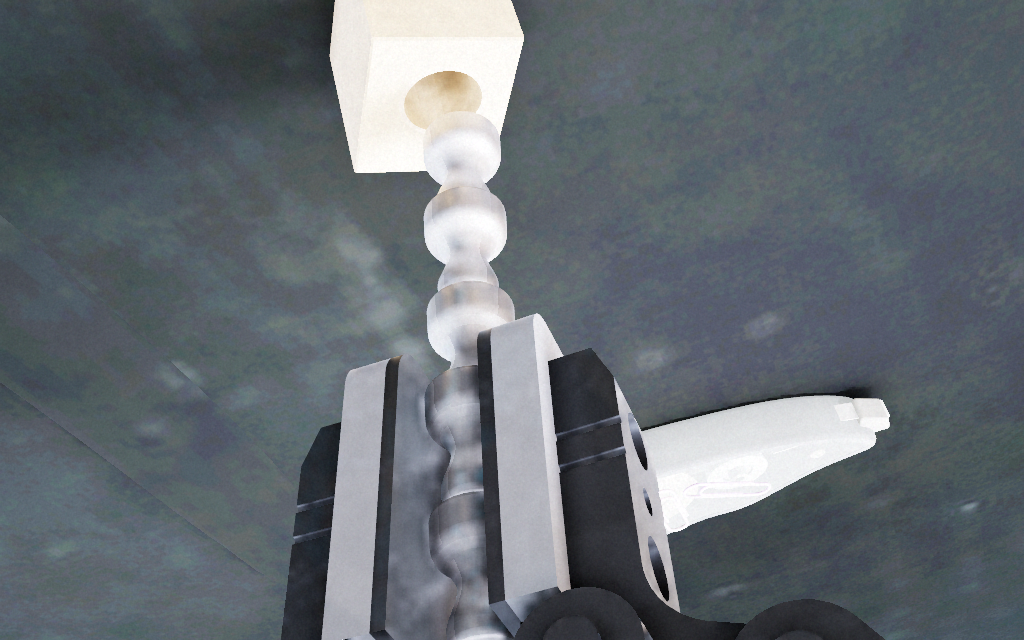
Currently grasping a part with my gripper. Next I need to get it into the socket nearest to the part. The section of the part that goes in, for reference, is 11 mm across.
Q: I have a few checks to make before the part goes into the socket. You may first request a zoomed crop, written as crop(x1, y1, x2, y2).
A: crop(280, 0, 650, 370)
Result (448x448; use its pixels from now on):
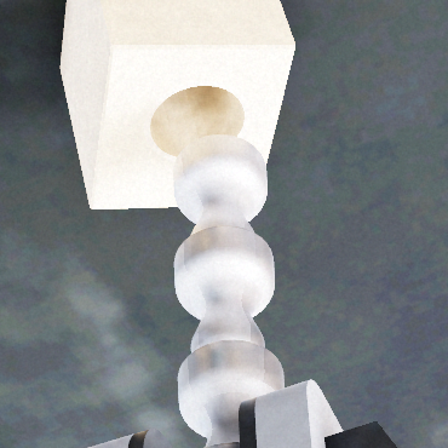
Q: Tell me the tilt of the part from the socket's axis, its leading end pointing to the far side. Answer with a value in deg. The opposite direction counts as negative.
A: 7.8
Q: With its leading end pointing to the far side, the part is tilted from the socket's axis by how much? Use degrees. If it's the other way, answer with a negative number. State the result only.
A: 7.8
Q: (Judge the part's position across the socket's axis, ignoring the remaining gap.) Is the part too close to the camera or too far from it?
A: Too close
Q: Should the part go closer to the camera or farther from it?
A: Farther
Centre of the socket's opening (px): (197,122)
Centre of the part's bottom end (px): (219,169)
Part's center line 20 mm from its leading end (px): (225,287)
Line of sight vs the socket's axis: 44.2 deg
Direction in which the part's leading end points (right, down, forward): [-0.06, -0.73, 0.68]
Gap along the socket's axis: 10 mm
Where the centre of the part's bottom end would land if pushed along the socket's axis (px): (203,112)
